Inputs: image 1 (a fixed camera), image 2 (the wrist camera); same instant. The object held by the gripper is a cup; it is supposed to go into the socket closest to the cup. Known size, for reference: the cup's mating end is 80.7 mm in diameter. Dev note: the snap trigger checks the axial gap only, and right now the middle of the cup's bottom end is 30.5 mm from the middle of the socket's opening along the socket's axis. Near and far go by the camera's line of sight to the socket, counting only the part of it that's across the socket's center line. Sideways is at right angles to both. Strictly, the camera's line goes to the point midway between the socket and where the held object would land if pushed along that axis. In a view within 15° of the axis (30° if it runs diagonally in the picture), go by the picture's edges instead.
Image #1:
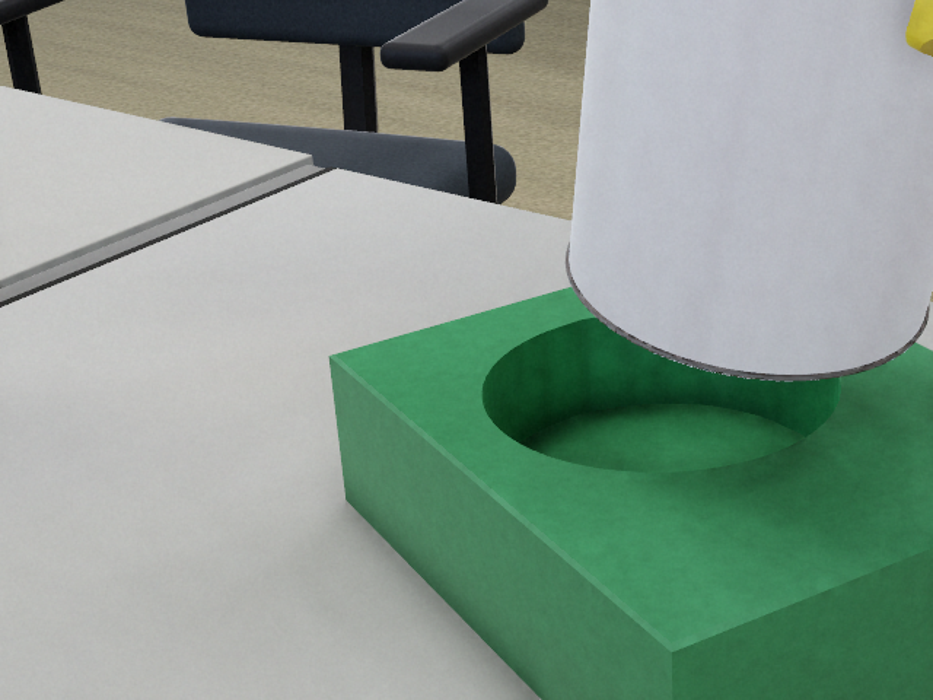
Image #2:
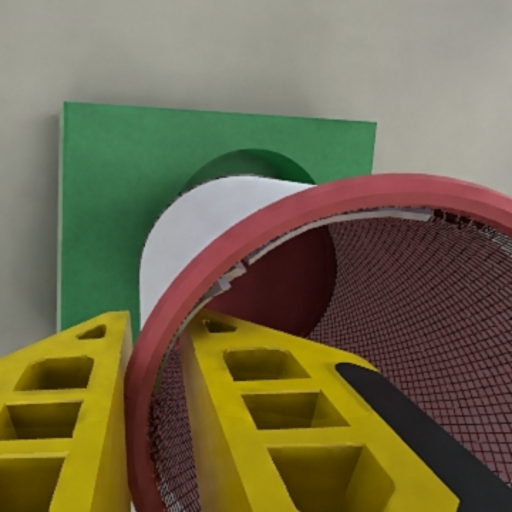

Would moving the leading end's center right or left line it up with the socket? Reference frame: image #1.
Left

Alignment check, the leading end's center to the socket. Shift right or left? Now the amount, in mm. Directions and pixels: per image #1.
20 mm left

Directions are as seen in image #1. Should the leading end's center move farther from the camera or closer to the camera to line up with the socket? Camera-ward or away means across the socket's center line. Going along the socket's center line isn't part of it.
Farther

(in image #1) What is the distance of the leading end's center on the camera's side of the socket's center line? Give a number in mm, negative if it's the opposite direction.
12

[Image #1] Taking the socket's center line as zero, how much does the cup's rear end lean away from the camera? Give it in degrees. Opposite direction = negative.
-7

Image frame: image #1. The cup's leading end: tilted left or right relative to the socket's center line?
Left

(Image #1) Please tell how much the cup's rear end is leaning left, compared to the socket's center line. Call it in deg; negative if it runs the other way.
-9
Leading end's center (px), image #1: (744, 283)
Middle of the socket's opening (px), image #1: (659, 383)
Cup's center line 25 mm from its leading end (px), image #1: (763, 183)
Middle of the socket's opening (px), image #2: (250, 238)
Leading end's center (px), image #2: (237, 273)
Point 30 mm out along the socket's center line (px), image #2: (285, 250)
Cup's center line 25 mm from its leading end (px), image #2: (255, 294)
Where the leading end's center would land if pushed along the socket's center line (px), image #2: (208, 257)
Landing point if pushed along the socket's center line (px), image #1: (744, 405)

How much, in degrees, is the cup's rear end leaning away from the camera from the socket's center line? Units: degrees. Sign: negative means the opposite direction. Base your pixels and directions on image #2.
-9

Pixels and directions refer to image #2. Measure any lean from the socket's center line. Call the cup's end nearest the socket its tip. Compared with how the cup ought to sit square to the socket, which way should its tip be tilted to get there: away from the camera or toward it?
Toward it

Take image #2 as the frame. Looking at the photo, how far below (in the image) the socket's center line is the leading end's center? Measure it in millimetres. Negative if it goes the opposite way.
16

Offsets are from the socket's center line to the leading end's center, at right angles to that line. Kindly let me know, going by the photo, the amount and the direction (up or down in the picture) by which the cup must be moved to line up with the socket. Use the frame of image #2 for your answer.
Up, 16 mm
